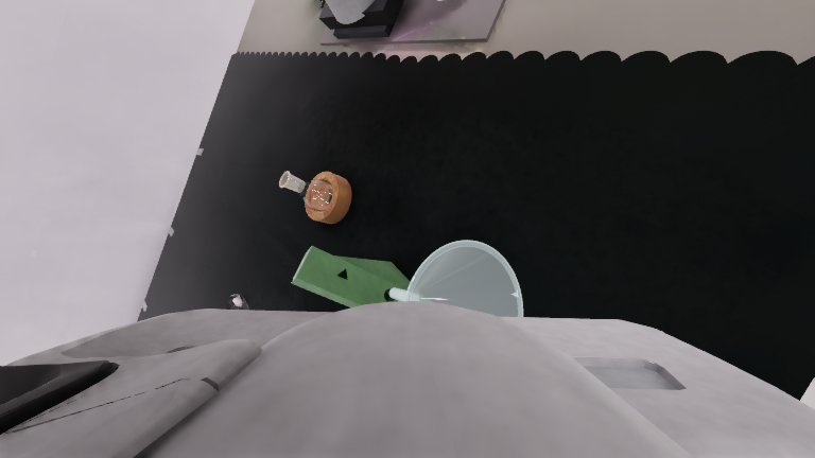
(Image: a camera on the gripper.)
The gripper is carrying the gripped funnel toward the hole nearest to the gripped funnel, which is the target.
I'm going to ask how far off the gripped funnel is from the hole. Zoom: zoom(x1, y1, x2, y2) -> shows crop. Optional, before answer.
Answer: zoom(340, 220, 450, 330)
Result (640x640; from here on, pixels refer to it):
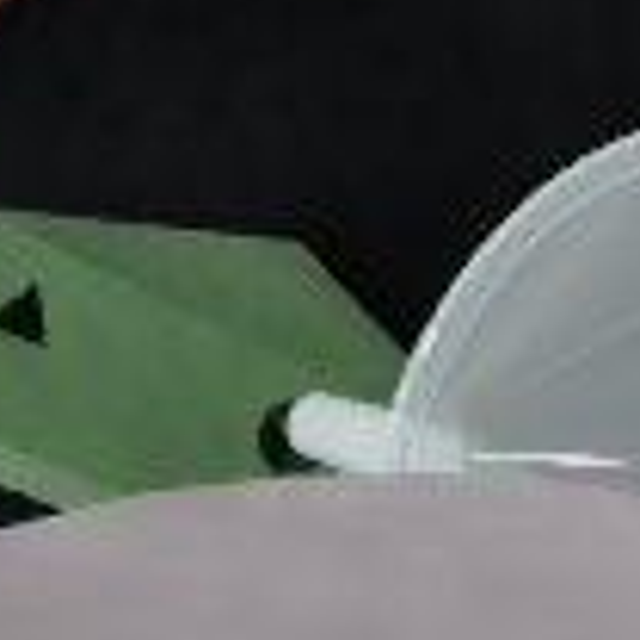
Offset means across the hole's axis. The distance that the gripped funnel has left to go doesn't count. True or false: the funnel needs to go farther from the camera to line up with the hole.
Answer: False
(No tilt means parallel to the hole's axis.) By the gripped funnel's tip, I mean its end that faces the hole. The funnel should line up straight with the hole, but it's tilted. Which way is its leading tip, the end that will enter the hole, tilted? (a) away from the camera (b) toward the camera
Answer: a
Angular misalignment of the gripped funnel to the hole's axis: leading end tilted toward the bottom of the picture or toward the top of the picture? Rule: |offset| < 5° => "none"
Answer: Up
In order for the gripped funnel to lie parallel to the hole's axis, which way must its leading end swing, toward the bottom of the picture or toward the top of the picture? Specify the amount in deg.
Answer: 14° down
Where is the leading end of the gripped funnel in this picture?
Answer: (315, 425)
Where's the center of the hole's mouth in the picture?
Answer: (291, 439)
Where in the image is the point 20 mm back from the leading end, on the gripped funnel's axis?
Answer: (370, 442)
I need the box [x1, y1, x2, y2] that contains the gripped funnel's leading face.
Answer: [287, 393, 343, 456]
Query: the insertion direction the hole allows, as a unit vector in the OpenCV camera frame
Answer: [-0.51, 0.33, 0.79]
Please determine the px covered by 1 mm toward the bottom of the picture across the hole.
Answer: 6.3
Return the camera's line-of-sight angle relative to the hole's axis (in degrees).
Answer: 28
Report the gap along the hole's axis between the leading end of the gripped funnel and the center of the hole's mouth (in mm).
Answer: 3.2
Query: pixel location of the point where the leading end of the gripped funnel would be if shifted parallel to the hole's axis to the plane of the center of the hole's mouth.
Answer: (306, 427)
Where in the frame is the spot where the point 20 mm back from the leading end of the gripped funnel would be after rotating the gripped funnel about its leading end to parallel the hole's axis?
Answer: (377, 406)
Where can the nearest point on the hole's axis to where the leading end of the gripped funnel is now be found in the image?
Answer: (300, 436)
